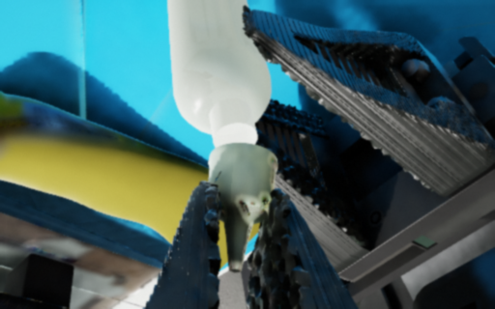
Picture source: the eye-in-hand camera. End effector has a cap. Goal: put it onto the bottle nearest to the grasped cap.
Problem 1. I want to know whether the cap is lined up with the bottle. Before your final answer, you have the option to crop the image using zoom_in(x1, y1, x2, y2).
zoom_in(100, 9, 400, 309)
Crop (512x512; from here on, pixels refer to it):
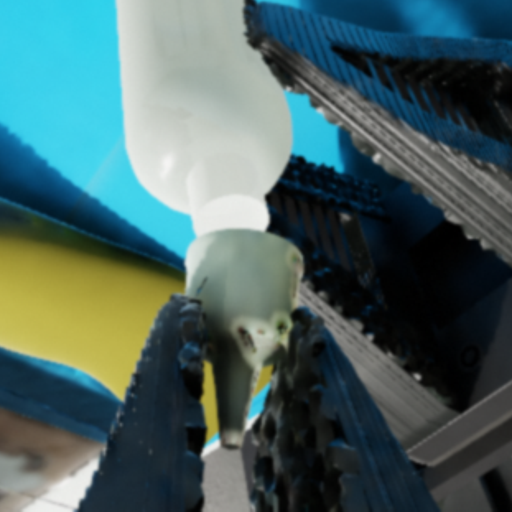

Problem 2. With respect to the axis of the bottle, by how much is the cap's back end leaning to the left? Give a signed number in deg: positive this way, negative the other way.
14

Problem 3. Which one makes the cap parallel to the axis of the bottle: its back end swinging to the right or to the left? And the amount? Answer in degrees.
14 degrees right

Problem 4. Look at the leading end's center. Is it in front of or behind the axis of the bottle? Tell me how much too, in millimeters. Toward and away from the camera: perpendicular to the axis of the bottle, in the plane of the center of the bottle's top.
5 mm in front

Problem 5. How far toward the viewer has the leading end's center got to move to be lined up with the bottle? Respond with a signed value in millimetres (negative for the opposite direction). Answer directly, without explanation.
-5

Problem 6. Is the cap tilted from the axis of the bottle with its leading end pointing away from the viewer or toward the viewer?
Toward

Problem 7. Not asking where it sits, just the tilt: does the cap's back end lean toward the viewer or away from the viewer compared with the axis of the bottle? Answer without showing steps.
Away
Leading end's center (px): [245, 258]
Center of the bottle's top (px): [231, 223]
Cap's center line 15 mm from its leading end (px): [235, 371]
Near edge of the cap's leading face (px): [235, 227]
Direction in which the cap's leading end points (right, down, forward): [0.07, -0.87, 0.49]
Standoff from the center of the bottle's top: 12 mm
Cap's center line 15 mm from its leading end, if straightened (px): [265, 354]
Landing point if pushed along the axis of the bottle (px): [231, 195]
